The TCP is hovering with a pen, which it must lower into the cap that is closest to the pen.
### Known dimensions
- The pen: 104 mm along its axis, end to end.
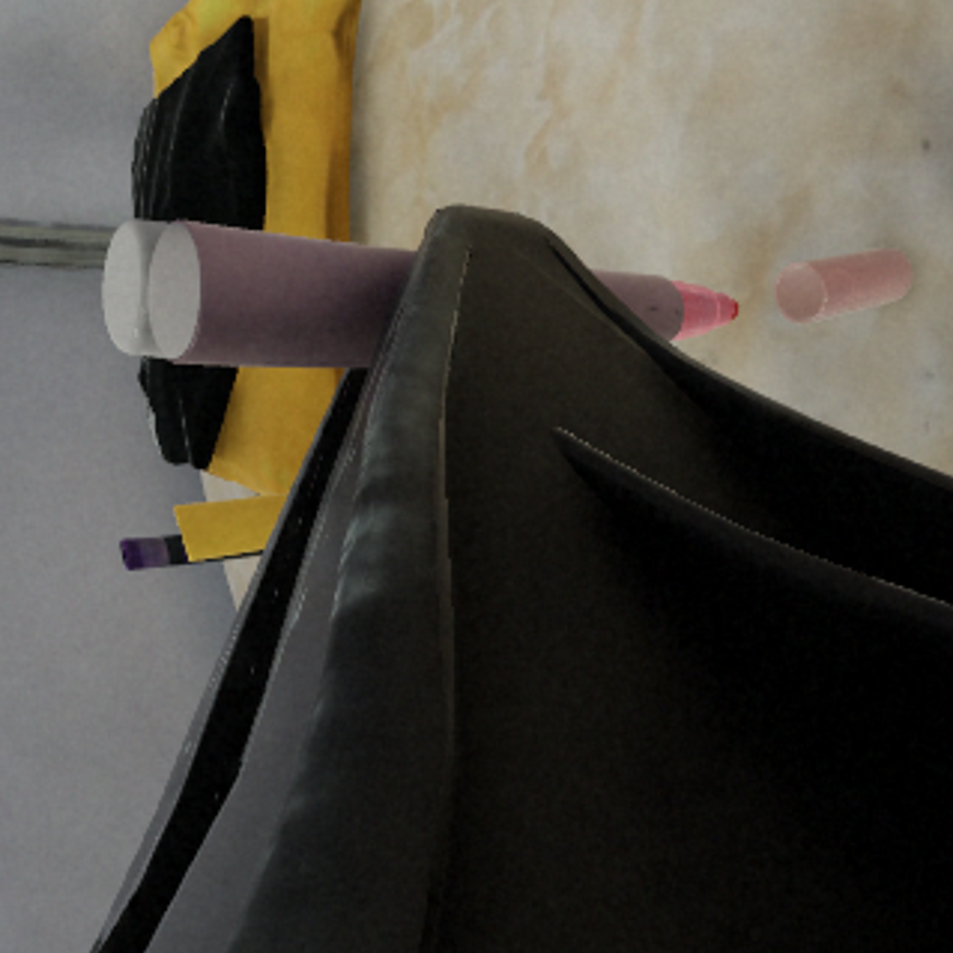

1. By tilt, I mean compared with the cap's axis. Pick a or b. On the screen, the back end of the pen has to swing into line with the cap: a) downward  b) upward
a

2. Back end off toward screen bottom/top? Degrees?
Toward screen top, 4.0°

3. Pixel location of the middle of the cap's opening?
[799, 293]

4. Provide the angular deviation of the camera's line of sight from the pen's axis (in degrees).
27.0°

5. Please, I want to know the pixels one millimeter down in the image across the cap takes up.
5.0

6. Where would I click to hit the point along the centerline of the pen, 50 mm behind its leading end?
[549, 312]

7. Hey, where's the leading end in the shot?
[733, 309]

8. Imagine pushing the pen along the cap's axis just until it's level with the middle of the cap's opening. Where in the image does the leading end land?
[802, 295]

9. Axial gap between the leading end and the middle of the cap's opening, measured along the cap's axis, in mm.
23 mm

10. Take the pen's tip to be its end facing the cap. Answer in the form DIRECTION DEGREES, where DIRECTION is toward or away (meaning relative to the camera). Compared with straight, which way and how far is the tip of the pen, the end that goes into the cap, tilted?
away 10.5

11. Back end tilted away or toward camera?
toward

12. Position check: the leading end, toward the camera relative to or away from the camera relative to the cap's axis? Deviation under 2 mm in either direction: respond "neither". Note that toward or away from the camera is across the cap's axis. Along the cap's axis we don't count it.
neither

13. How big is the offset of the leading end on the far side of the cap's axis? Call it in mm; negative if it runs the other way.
-1

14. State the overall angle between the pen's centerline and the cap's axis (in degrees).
11.2°

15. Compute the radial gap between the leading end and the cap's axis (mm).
1 mm
